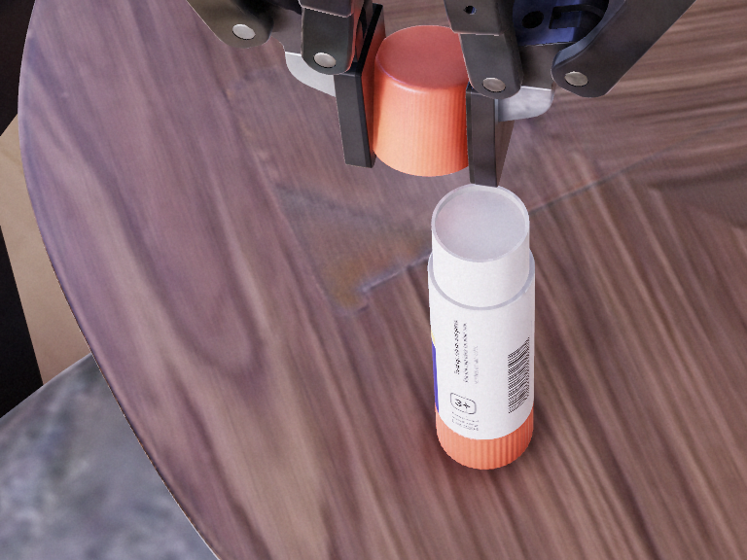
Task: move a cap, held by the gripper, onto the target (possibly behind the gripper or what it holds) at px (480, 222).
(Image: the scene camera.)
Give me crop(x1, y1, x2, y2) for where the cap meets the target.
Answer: crop(210, 0, 540, 330)
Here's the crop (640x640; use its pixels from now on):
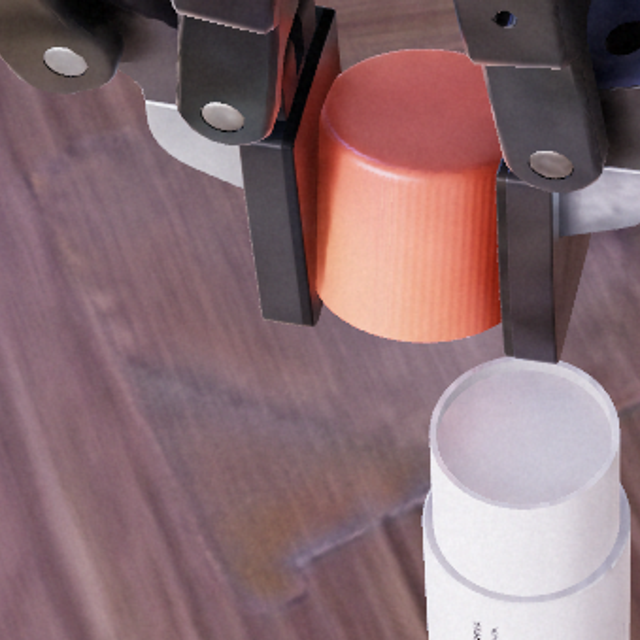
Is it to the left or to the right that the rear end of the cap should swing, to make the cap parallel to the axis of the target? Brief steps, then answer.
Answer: Bottom at (420, 276)
20 mm back along its center line: (426, 145)
If it were straight, that would be at (415, 174)
The difference has a component of 12.1 px to the right
At about 8.3 px/mm, that's 12.1 / 8.3 = 1.5 mm
Its rear end leans asin(1.5 / 20) = 4° that way, so its bottom points to the left
Answer: Left
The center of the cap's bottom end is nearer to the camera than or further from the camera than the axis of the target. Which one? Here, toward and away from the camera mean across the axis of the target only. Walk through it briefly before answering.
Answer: Bottom at (420, 276), target at (524, 431)
Gap along the axis ≈ 16.0 mm
Pushed straight on, it lands at (424, 353)
Its miss has a component of 82.1 px further from the camera
Scale that way ≈ 6.43 px/mm
Offset = 82.1 / 6.43 = 12.8 mm
Answer: Further
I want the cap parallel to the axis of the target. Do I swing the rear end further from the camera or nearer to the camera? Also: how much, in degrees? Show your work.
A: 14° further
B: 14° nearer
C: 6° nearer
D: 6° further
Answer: If it were straight, the cap would be seen about 38° from end-on
It's seen about 52° from end-on
Its rear end leans 52 - 38 = 14° further from the camera, so its bottom points nearer to the camera
Answer: B
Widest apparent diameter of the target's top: 190 px
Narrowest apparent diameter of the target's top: 154 px
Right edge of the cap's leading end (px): (529, 278)
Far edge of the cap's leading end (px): (417, 210)
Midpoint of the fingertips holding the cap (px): (429, 278)
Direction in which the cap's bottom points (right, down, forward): [-0.02, 0.75, 0.66]
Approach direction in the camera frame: [0.05, 0.56, 0.83]
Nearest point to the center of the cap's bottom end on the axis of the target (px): (522, 355)
